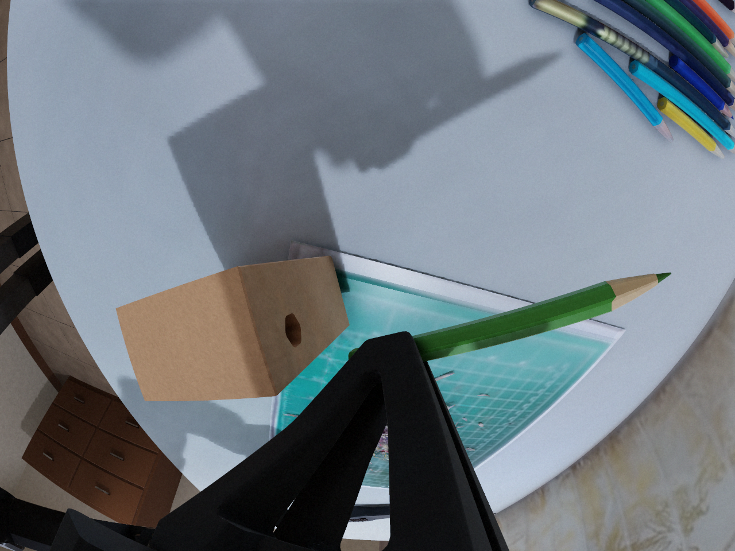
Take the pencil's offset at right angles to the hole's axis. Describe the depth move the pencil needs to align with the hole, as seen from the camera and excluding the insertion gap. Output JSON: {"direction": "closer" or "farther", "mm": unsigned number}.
{"direction": "closer", "mm": 7.0}
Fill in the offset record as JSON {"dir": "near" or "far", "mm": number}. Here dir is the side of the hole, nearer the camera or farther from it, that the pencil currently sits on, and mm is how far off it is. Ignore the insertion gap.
{"dir": "far", "mm": 7.0}
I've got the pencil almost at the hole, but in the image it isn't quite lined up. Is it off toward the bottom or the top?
bottom
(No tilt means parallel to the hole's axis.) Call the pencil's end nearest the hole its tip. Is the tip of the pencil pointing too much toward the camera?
No
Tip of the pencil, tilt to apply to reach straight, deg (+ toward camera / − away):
14°
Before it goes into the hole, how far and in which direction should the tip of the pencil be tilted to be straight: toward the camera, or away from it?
14° toward the camera
